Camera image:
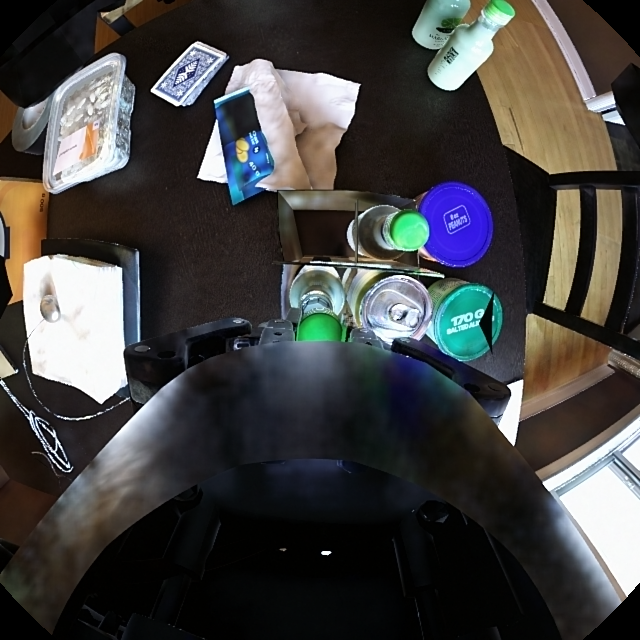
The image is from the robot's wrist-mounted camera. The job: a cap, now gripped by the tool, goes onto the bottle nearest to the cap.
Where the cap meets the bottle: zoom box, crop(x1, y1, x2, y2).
crop(290, 270, 390, 370)
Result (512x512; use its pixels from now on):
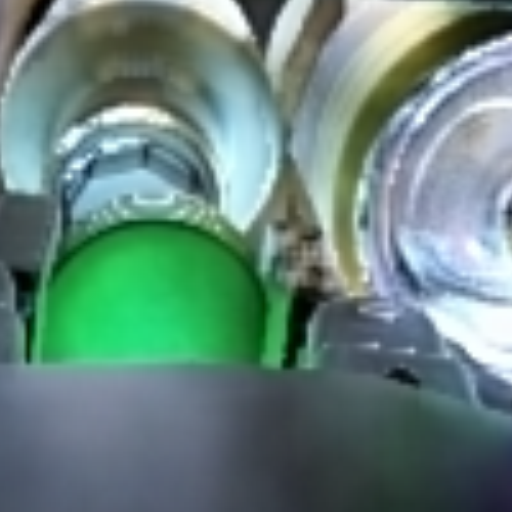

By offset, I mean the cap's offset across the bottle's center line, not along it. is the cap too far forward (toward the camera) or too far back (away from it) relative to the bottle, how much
too far back, 5.0 mm

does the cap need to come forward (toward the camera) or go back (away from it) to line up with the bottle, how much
forward, 5.0 mm

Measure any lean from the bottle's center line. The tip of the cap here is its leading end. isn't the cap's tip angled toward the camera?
no

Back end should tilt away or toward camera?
away
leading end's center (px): (153, 294)
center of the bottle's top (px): (132, 239)
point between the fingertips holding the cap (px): (155, 290)
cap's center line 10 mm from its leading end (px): (153, 316)
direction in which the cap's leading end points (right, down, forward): [0.00, -0.21, 0.98]
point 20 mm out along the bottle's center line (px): (129, 287)
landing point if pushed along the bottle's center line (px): (153, 280)
